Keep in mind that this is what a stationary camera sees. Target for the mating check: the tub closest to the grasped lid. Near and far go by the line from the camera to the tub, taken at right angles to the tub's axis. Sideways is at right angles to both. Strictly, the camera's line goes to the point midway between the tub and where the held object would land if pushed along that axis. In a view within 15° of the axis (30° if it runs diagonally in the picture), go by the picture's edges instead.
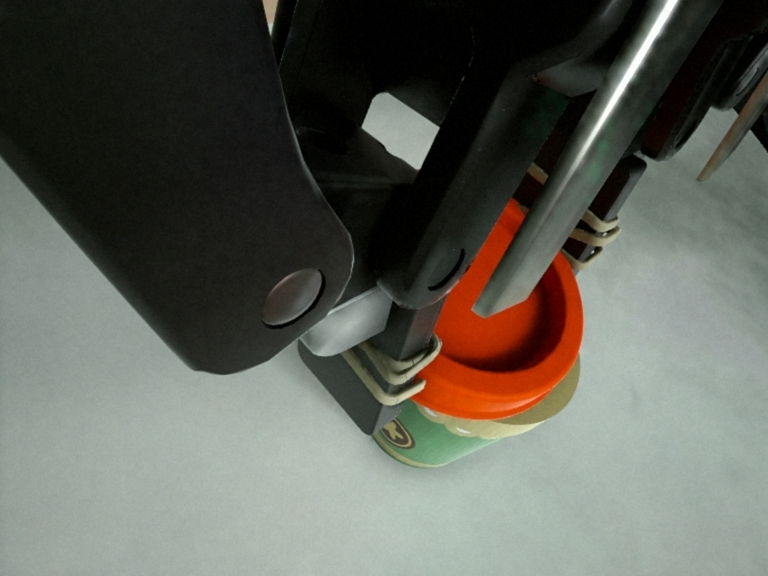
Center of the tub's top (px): (492, 328)
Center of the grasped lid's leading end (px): (456, 289)
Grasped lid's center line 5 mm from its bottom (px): (468, 276)
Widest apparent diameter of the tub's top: 204 px
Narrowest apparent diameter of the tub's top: 146 px
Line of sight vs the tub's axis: 43°
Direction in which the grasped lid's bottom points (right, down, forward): [-0.36, 0.48, 0.80]
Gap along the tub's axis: 15.9 mm
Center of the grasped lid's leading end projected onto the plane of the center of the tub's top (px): (426, 329)
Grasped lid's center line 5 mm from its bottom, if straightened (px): (466, 274)
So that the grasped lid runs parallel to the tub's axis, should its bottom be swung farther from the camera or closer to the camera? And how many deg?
2° closer
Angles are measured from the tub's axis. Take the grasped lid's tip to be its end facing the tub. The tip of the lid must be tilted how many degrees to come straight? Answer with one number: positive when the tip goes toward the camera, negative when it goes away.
+2°
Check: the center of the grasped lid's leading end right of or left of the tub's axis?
Left
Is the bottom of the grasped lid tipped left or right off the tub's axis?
Left
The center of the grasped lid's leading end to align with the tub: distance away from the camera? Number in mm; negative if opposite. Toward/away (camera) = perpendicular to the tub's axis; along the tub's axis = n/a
12.8
